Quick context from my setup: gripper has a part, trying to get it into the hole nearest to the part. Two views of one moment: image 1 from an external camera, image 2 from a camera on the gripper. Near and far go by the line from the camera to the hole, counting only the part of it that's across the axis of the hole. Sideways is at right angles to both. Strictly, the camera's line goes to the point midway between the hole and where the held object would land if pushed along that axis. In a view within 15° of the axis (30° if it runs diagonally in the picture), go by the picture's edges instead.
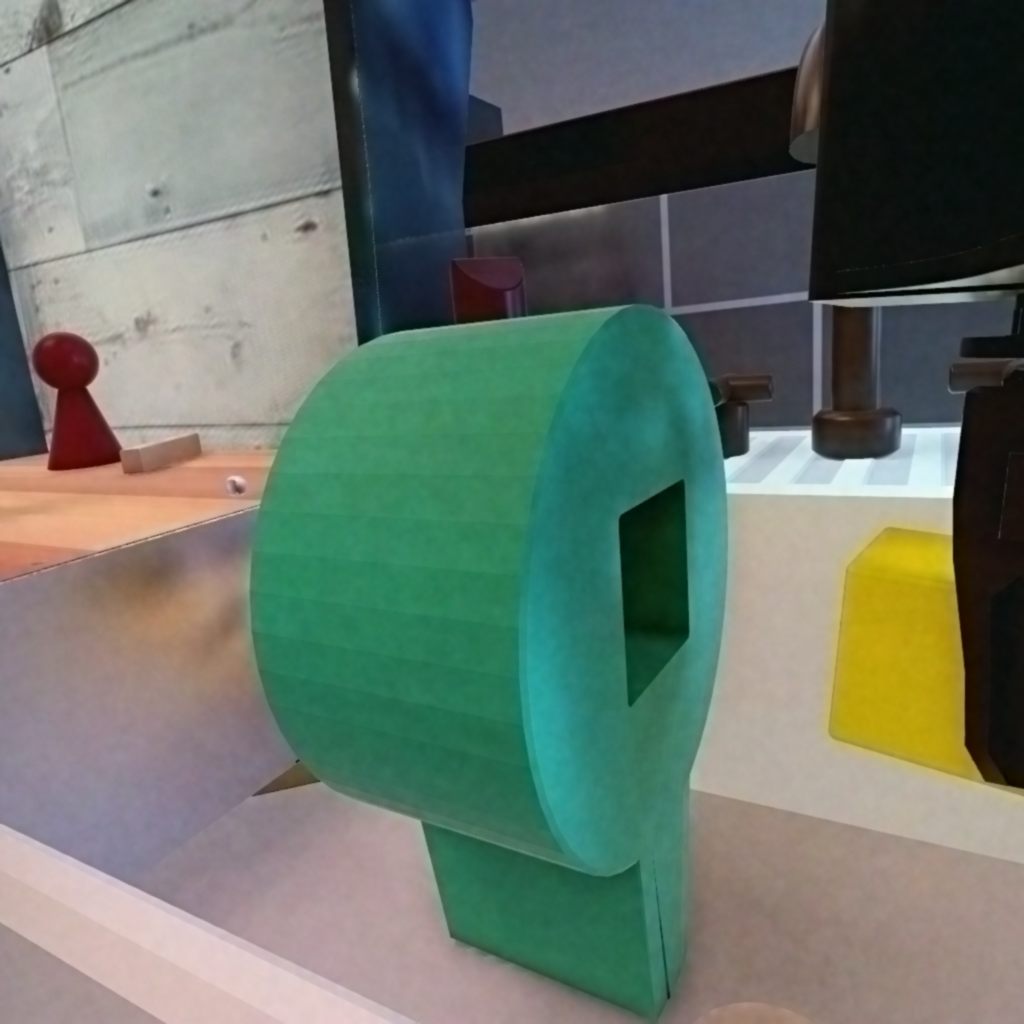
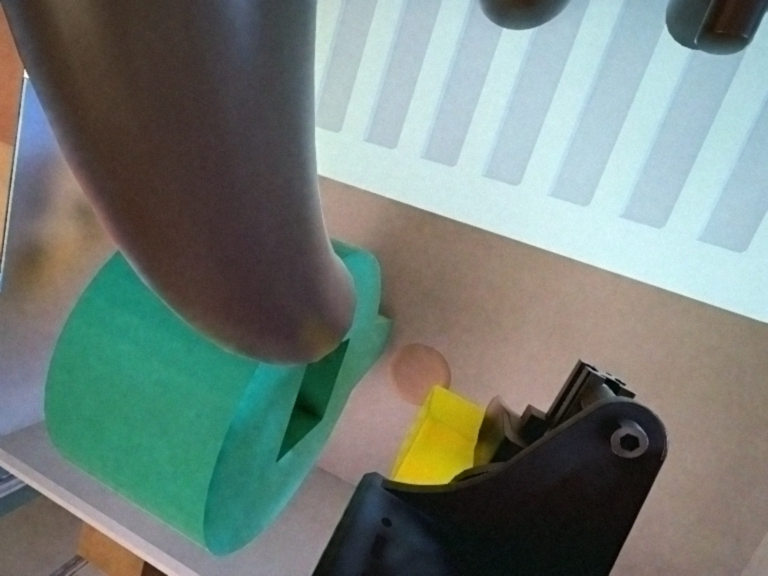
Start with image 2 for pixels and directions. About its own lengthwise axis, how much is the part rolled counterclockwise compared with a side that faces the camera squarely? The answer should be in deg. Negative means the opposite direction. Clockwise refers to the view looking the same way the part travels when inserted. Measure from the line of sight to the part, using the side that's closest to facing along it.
26
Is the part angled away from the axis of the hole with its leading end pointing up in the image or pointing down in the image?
Up
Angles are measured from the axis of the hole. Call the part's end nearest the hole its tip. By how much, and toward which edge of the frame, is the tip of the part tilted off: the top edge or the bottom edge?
3° toward the top edge
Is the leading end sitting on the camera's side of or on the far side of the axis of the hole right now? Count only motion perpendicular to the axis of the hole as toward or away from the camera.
Far side
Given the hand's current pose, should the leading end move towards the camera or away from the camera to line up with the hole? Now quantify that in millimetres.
Towards, 3.4 mm
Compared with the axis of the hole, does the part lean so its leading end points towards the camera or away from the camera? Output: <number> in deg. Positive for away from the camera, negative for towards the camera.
-7
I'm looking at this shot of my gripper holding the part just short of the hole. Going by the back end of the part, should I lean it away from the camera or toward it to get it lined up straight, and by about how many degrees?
Toward the camera, 7°
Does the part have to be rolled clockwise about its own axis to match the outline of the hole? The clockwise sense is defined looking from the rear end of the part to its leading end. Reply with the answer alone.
No
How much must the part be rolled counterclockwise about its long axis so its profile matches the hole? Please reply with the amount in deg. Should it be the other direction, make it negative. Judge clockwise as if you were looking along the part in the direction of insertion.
2
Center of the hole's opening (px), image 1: (658, 584)
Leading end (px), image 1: (856, 625)
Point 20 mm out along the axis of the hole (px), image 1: (770, 594)
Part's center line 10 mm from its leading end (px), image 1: (925, 639)
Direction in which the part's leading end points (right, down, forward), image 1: [-0.80, -0.14, 0.58]
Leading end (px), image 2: (411, 434)
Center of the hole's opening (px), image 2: (316, 394)
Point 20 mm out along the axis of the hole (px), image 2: (370, 421)
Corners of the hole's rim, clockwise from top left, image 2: (308, 362), (350, 337), (322, 419), (275, 464)
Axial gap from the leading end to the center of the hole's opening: 33.5 mm
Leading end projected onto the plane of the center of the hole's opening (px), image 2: (321, 390)
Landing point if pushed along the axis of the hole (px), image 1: (659, 604)
